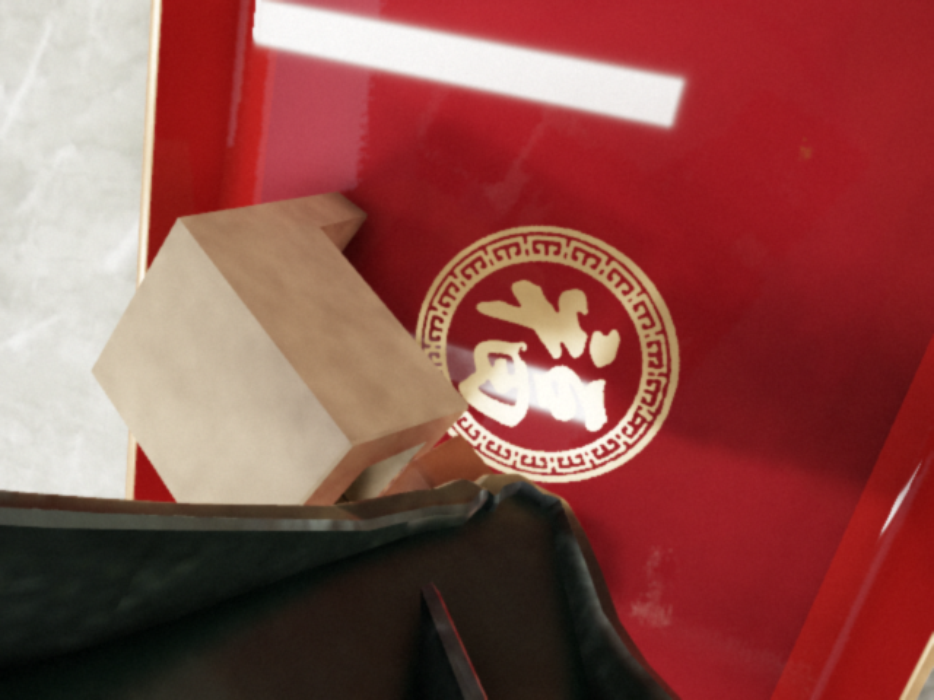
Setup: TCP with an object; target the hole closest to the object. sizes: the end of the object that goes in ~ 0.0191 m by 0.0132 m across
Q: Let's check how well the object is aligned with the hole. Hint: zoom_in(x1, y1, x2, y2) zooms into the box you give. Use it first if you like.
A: zoom_in(240, 290, 500, 550)
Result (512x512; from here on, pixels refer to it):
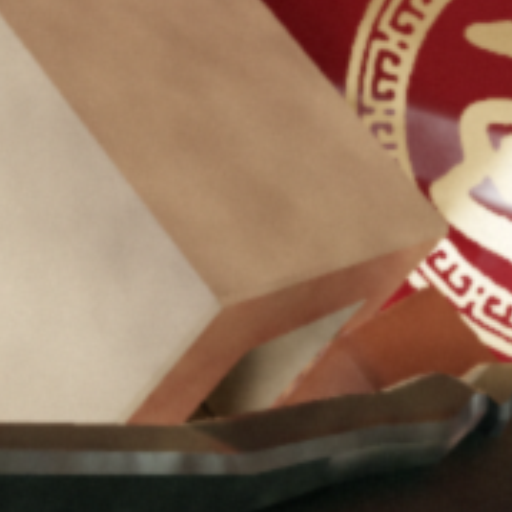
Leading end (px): (320, 369)
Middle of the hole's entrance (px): (243, 397)
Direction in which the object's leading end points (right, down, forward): [-0.62, -0.70, 0.35]

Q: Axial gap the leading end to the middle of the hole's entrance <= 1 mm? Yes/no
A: No
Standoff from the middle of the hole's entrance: 0.0040 m
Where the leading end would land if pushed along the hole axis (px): (290, 329)

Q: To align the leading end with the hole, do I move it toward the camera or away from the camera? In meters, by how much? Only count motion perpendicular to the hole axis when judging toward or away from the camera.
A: Away, 0.0086 m

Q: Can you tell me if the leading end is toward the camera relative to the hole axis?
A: Yes

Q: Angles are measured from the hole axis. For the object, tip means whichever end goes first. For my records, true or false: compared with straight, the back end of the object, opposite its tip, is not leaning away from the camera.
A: True
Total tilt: 3.9°
